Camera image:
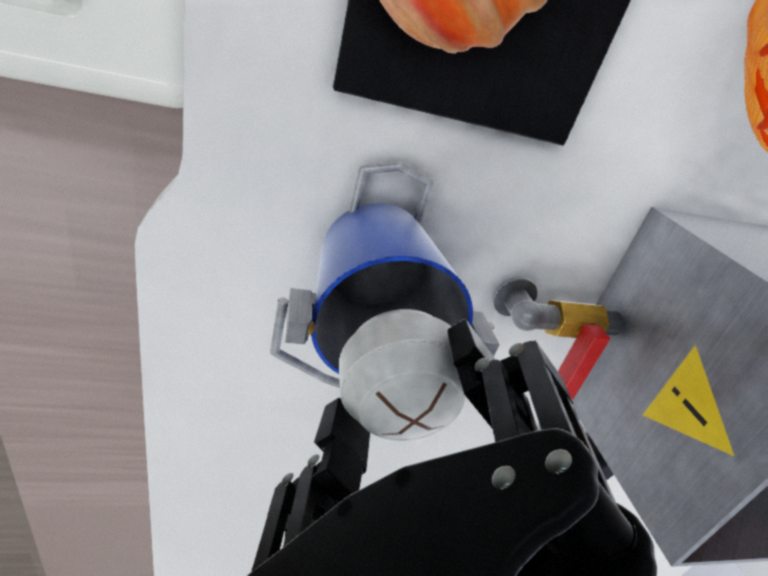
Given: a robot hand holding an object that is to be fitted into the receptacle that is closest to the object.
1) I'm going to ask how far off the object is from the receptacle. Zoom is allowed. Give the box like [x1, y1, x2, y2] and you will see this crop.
[240, 180, 490, 430]
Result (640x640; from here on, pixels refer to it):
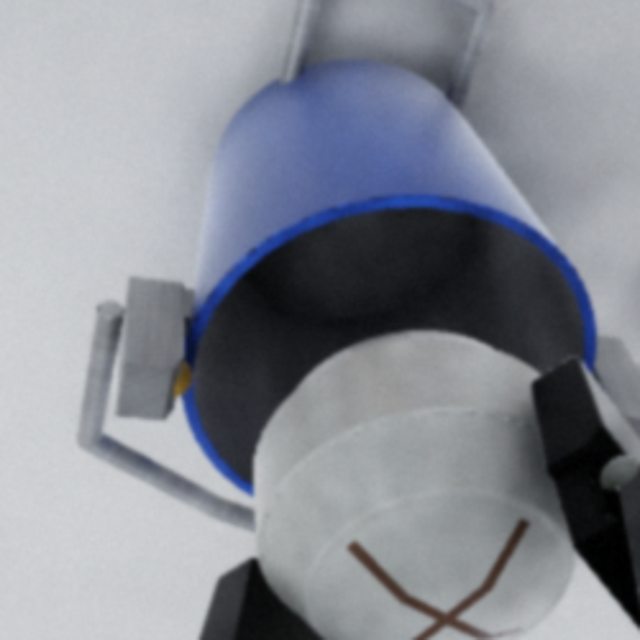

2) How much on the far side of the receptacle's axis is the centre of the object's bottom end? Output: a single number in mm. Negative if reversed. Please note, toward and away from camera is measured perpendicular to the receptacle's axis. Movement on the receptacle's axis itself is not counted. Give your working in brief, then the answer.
Leading end at (406,425), receptacle at (393,377)
Gap along the axis ≈ 14.4 mm
Pushed straight in, it lands at (391,364)
Its miss has a component of 13.4 px towards the camera
Scale that way ≈ 4.91 px/mm
Offset = 13.4 / 4.91 = 2.7 mm
Final answer: -2.7

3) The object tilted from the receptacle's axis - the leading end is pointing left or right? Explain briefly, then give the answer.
Leading end at (406,425)
30 mm back along its center line: (441,592)
If it were straight, that would be at (446,586)
The difference has a component of 6.7 px left
At about 8.05 px/mm, that's 6.7 / 8.05 = 0.8 mm
Its rear end leans asin(0.8 / 30) = 2° that way, so its leading end points right
Final answer: right

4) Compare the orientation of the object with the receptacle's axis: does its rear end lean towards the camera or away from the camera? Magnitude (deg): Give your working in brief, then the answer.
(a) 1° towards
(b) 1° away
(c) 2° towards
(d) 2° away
Leading end at (406,425)
30 mm back along its center line: (441,592)
If it were straight, that would be at (446,586)
The difference has a component of 4.6 px away from the camera
At about 5.28 px/mm, that's 4.6 / 5.28 = 0.9 mm
Its rear end leans asin(0.9 / 30) = 2° that way, so its leading end points towards the camera
Final answer: d

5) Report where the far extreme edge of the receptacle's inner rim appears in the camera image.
(426,512)

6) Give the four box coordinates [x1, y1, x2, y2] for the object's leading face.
[277, 325, 532, 514]

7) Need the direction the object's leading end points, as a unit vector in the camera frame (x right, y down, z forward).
[-0.12, -0.59, 0.80]
